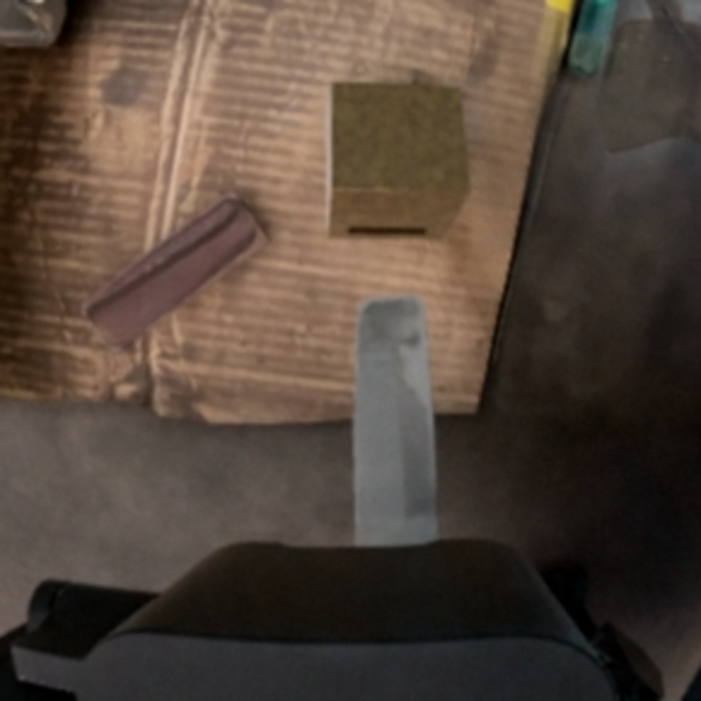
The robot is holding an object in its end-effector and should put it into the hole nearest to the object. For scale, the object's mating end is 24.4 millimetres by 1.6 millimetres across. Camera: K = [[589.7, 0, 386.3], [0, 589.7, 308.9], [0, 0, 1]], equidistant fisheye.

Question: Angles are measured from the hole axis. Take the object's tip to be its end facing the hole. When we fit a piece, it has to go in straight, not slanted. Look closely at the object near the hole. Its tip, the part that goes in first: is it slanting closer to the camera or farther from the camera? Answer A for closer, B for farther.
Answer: B
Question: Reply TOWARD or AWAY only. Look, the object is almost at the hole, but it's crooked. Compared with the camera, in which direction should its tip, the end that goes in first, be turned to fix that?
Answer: TOWARD
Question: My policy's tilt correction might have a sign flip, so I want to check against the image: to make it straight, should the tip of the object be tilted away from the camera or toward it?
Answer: The tip should be tilted toward the camera.
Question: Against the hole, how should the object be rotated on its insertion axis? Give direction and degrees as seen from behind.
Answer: Clockwise 12.6°
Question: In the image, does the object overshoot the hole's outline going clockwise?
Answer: No.
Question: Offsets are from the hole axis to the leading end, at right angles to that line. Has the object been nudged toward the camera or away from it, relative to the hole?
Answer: Toward it
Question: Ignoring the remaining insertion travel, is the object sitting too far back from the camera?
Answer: No.
